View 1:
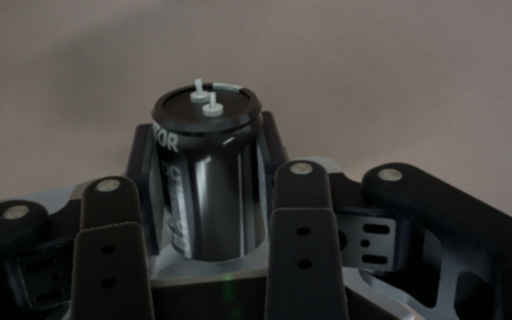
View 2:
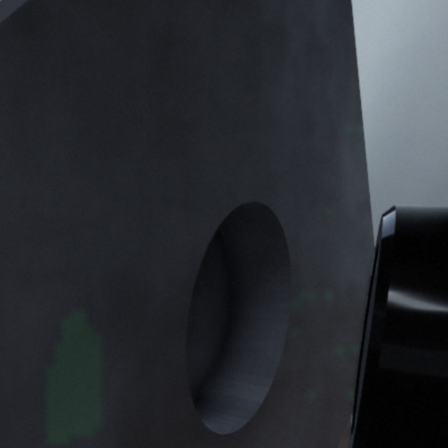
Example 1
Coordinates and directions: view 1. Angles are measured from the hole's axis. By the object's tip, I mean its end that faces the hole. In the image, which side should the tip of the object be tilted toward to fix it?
Left

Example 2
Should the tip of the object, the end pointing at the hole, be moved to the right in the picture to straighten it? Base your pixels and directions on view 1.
No

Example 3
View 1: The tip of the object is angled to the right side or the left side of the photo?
It is angled to the right side.

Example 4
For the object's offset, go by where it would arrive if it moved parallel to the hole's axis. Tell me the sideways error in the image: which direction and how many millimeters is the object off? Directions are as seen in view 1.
Right, 2 mm

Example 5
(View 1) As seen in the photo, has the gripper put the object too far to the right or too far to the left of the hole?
It has put it too far to the right.
